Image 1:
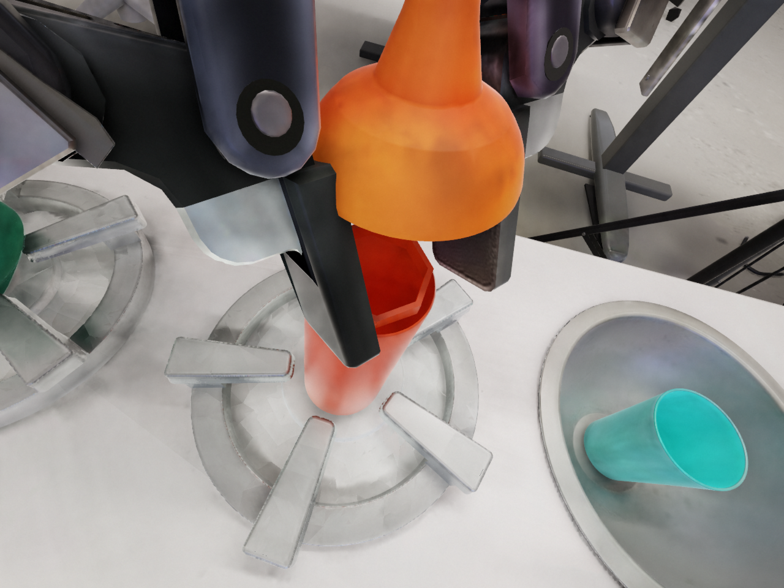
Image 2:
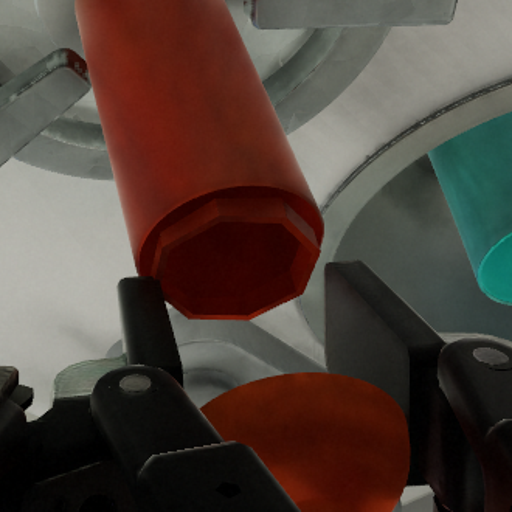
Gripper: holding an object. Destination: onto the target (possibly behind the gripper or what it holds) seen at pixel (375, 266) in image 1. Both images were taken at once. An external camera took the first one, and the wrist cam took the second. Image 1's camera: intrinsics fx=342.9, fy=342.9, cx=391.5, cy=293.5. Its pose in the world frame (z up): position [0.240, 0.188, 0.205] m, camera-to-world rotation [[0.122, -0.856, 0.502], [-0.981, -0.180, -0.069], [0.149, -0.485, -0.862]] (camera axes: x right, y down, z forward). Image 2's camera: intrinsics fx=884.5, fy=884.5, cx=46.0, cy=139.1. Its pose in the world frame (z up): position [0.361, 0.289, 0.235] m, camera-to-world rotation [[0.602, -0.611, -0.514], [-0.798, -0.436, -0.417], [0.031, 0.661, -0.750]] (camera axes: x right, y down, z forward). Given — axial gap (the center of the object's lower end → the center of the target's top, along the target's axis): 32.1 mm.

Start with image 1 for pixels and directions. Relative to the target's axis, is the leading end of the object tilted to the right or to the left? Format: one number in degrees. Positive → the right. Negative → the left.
5.0
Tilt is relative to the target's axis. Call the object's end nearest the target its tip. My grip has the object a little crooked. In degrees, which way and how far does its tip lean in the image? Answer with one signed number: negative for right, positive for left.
-5.0°
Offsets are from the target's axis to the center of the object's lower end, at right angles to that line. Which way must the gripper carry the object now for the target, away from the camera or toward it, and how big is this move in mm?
Away from the camera, 1 mm.
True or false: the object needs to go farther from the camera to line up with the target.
True
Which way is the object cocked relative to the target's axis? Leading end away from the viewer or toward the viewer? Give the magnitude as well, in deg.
Toward, 4.3°
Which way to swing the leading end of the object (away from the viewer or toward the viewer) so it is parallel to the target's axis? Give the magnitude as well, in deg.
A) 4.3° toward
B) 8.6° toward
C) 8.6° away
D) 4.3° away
D
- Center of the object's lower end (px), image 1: [413, 165]
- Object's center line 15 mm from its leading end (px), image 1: [428, 63]
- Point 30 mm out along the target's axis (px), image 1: [393, 168]
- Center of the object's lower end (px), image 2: [286, 447]
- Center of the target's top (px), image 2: [235, 271]
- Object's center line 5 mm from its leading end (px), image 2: [294, 477]
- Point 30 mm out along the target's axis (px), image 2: [273, 426]
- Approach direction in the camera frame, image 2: [-0.03, -0.66, 0.75]
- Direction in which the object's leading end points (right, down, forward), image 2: [-0.01, -0.57, 0.82]
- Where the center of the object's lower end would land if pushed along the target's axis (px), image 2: [243, 280]
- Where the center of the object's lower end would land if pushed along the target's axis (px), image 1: [386, 271]
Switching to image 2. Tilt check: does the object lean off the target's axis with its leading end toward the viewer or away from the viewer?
Away
